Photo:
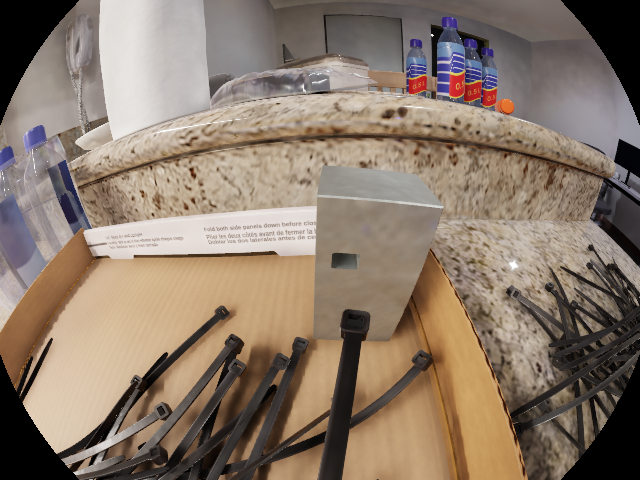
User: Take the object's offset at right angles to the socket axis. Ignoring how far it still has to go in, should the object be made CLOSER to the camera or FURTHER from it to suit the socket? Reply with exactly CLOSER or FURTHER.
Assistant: FURTHER

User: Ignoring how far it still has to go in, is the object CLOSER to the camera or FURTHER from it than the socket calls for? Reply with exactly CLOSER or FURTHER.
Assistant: CLOSER

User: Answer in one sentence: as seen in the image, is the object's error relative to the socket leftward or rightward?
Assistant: Its error is rightward.
